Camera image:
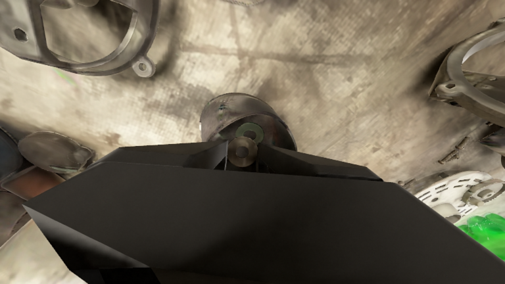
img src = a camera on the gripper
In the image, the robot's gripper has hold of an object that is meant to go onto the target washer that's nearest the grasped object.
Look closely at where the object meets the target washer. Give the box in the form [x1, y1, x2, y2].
[180, 100, 280, 200]
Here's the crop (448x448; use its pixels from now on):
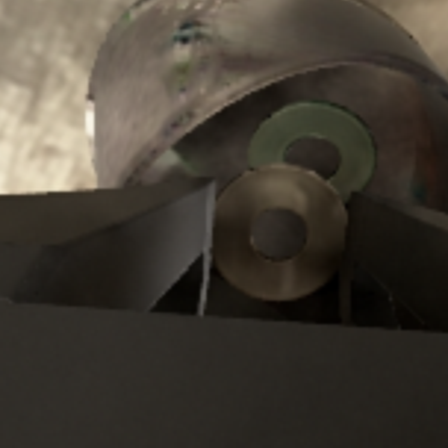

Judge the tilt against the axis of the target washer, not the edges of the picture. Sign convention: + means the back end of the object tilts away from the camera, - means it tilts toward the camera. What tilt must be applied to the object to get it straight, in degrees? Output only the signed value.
+20

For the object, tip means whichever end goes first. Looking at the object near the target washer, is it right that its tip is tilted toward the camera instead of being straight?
No

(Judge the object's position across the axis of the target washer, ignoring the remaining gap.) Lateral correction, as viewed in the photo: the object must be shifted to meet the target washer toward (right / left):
Right

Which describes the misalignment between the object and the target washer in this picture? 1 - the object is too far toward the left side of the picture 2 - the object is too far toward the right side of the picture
1

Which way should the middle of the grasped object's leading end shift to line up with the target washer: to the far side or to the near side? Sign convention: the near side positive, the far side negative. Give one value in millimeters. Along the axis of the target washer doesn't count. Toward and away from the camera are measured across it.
-3

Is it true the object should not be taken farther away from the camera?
No

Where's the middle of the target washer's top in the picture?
[312, 161]

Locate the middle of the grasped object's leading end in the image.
[278, 231]

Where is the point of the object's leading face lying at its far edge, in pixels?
[283, 296]

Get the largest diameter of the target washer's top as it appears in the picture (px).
130 px

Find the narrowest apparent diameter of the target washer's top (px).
110 px

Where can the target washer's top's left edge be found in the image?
[247, 164]

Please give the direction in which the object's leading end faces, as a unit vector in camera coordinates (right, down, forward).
[-0.08, -0.24, 0.97]

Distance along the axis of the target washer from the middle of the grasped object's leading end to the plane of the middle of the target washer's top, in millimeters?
27 mm

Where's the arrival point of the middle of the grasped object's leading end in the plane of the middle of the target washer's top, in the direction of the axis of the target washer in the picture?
[277, 151]
